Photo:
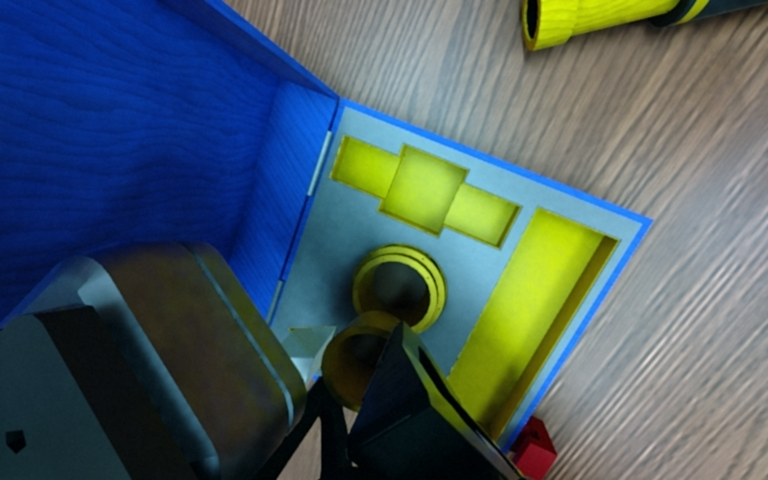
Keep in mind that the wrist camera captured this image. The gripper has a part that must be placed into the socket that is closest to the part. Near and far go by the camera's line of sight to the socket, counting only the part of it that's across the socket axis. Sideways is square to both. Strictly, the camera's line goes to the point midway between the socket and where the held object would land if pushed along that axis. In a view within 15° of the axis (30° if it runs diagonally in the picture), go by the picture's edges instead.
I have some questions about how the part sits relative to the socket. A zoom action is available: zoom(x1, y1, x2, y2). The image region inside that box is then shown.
zoom(300, 210, 510, 420)
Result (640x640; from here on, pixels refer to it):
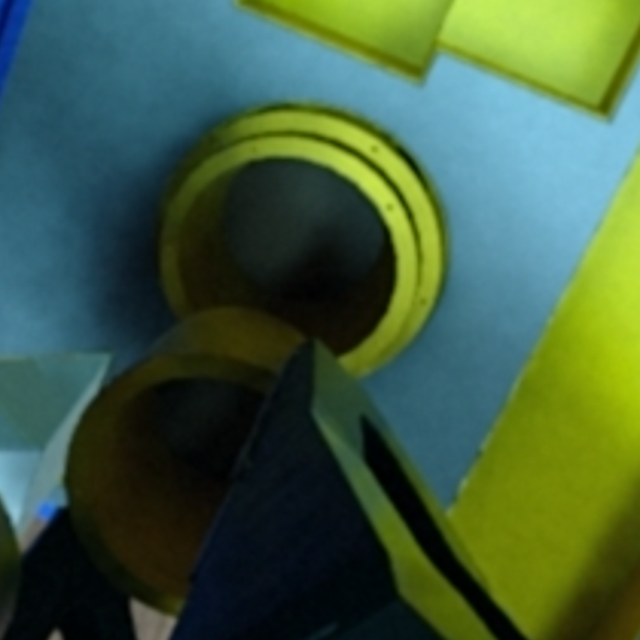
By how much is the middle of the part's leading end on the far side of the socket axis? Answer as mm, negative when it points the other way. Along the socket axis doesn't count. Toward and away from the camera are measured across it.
19.0
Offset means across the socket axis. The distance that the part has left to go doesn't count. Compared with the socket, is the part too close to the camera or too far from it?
Too far
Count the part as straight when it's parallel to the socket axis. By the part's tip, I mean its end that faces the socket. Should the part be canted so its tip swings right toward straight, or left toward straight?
Right
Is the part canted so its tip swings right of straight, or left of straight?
Left
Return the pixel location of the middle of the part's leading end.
(236, 397)
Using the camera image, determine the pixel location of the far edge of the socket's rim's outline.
(247, 357)
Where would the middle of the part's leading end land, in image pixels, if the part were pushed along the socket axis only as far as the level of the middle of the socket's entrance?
(256, 348)
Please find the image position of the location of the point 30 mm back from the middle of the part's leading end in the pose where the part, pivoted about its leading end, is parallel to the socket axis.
(196, 499)
